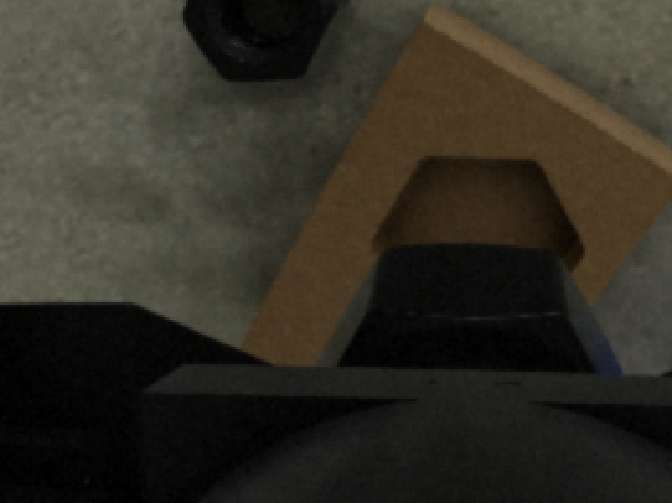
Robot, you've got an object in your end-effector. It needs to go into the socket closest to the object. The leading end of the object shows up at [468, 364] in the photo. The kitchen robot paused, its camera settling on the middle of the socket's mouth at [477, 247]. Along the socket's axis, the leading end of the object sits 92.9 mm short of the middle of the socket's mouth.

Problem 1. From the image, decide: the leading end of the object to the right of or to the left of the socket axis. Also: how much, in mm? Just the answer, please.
right, 0.7 mm

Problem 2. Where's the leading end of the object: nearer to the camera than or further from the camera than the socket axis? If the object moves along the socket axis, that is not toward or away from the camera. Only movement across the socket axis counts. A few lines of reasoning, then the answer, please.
Leading end at [468, 364], socket at [477, 247]
Gap along the axis ≈ 92.9 mm
Pushed straight in, it lands at [485, 199]
Its miss has a component of 48.5 px nearer to the camera
Scale that way ≈ 3.12 px/mm
Offset = 48.5 / 3.12 = 15.5 mm
Final answer: nearer

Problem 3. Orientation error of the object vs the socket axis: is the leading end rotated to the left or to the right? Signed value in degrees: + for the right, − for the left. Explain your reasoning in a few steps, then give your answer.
Leading end at [468, 364]
10 mm back along its center line: [467, 392]
If it were straight, that would be at [466, 391]
The difference has a component of 1.3 px to the right
At about 5.28 px/mm, that's 1.3 / 5.28 = 0.2 mm
Its back end leans asin(0.2 / 10) = 1° that way, so its leading end points to the left
Final answer: -1

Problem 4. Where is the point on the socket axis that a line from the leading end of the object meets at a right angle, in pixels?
[459, 427]
